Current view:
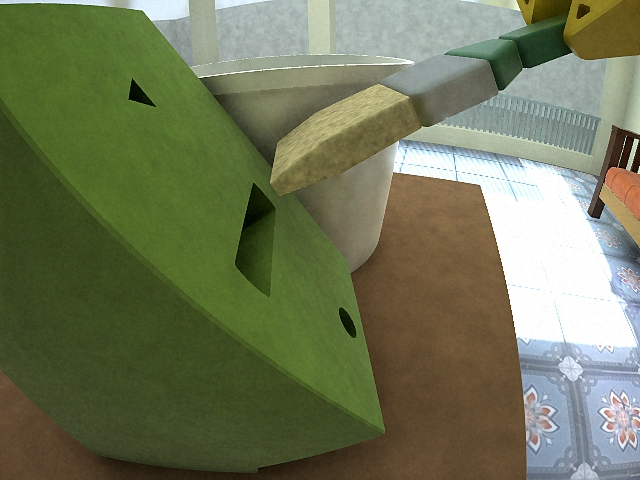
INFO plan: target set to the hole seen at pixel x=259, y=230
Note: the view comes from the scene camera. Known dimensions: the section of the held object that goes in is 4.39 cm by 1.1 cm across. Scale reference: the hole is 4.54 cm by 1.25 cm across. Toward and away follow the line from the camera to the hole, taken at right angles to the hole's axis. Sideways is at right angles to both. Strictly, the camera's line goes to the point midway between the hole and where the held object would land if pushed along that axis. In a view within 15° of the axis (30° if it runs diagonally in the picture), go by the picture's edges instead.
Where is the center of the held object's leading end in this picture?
(277, 164)
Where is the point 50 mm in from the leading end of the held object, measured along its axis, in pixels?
(408, 96)
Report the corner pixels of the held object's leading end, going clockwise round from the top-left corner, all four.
(276, 141), (284, 152), (279, 198), (268, 183)
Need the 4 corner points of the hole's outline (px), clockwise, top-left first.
(253, 181), (275, 207), (269, 300), (233, 267)
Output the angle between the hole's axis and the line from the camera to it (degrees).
67 degrees
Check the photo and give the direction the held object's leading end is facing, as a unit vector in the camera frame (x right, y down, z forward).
[-0.88, 0.44, 0.21]
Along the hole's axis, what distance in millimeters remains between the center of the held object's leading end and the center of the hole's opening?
8.8 mm
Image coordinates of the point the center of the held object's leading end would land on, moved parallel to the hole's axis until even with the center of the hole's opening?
(257, 178)
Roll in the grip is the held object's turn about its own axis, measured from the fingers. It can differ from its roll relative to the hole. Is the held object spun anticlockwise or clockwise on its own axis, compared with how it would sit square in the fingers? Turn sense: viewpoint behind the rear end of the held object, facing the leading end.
Clockwise
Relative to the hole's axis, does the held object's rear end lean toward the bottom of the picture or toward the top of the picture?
Down
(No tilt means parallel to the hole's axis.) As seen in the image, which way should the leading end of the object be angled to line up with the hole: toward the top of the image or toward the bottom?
bottom
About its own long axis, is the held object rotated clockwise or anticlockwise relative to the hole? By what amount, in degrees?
Clockwise, 2 degrees
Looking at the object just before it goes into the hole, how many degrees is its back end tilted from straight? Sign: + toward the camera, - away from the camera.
-2°
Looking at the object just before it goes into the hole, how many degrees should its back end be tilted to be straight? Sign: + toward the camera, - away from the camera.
+2°
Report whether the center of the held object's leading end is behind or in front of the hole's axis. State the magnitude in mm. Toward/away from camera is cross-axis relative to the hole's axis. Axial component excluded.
Behind, 24.3 mm
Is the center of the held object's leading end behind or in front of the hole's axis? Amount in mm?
Behind, 24.3 mm
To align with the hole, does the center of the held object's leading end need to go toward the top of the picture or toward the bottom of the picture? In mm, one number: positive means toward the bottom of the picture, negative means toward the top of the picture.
13.5
